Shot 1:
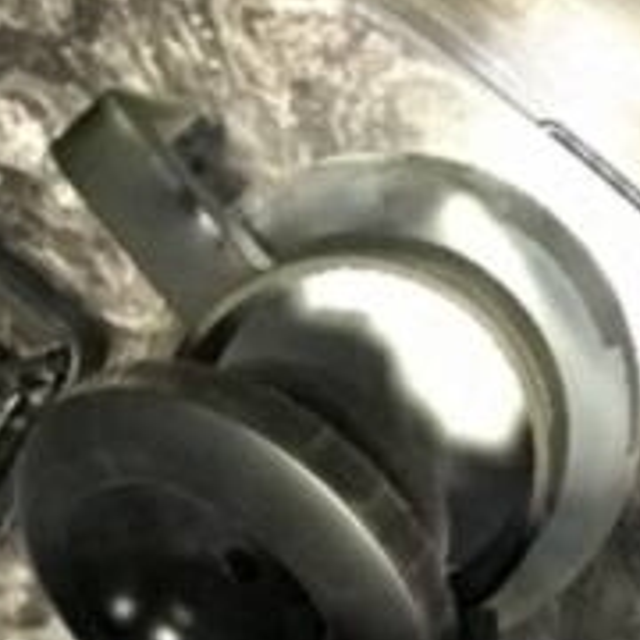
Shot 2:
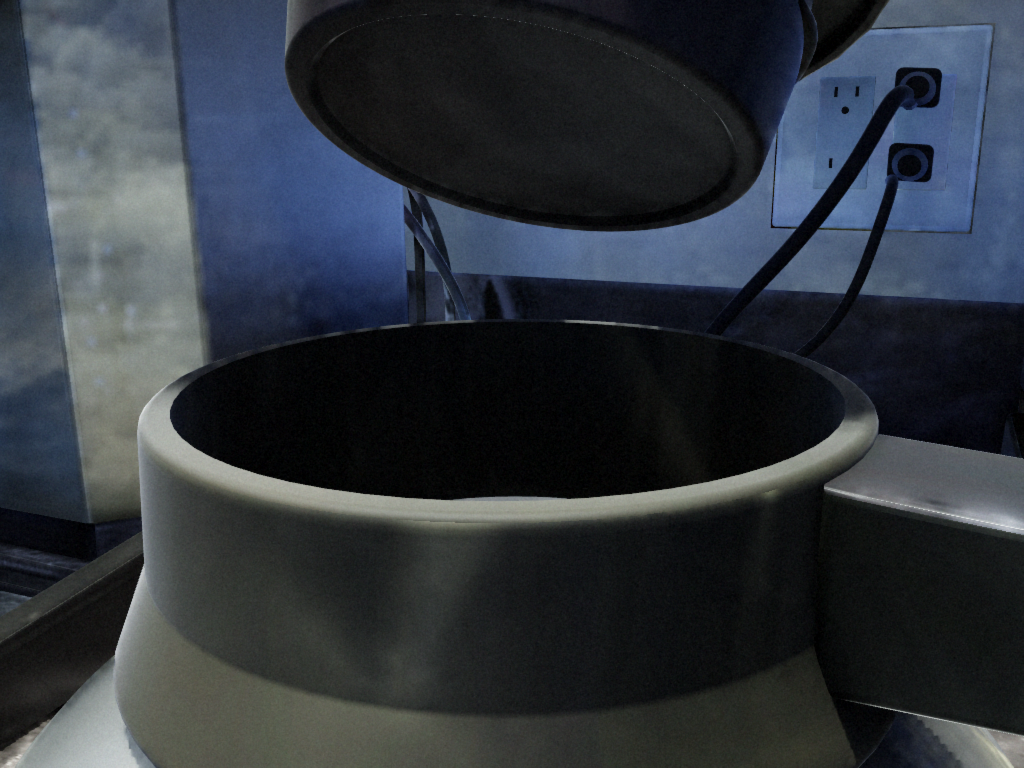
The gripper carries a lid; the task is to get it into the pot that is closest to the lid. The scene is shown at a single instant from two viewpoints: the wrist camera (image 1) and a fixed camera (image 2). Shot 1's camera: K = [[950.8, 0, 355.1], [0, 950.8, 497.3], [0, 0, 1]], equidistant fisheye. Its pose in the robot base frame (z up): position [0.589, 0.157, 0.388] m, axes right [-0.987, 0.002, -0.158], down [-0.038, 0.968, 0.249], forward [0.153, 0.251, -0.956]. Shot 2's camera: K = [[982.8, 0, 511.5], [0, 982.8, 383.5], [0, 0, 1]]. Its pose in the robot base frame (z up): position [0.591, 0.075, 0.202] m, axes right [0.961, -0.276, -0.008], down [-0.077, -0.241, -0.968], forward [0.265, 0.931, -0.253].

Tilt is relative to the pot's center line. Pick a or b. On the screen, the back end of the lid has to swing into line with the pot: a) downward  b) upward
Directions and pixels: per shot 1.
b
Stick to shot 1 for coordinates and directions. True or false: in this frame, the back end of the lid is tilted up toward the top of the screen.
False
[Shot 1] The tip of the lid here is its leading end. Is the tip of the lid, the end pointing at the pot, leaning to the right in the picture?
Yes
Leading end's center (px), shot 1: [307, 493]
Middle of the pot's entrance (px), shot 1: [344, 461]
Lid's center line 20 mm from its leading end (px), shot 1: [257, 549]
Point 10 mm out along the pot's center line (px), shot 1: [336, 470]
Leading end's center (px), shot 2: [520, 140]
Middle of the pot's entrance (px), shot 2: [508, 383]
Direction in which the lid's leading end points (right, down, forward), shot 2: [-0.20, 0.96, -0.19]
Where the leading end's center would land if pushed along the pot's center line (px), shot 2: [521, 383]
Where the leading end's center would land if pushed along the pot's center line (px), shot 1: [336, 459]
